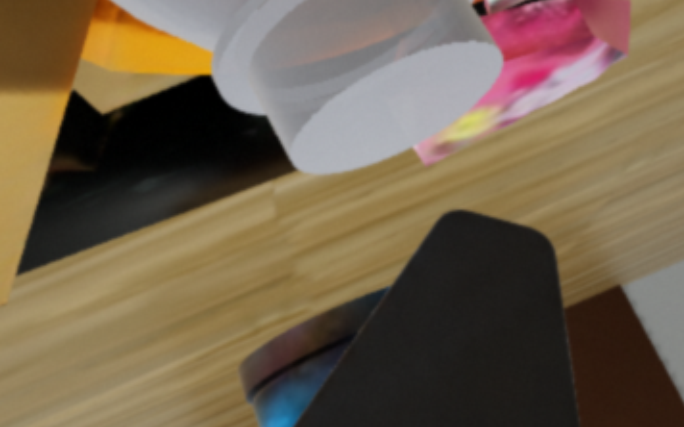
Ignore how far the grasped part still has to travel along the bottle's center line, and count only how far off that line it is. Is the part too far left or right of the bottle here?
left

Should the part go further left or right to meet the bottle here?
right

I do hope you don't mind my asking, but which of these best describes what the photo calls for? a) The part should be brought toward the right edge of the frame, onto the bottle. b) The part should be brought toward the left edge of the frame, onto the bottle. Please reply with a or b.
a

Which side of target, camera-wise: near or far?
Far.

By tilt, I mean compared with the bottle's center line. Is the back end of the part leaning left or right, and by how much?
Left, 5°
